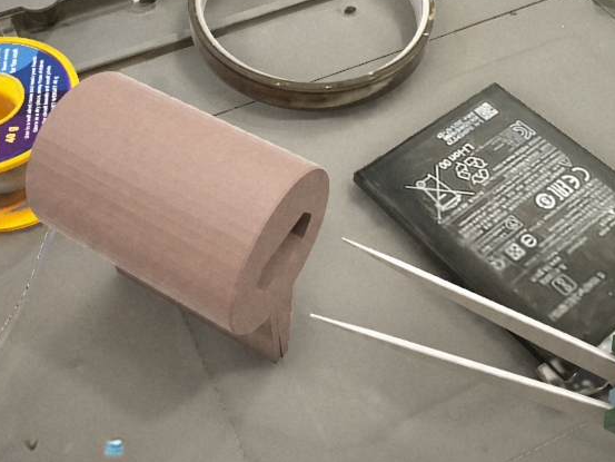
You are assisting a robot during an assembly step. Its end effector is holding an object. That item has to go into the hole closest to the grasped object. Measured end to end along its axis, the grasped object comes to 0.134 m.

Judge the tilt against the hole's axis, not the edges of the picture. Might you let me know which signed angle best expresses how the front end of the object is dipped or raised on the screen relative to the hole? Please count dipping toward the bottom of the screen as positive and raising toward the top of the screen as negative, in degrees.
+5°

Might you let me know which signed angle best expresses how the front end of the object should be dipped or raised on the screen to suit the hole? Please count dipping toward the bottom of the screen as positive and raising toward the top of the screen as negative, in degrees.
-5°

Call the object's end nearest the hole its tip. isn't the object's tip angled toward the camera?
yes

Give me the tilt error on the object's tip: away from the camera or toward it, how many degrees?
Toward the camera, 11°
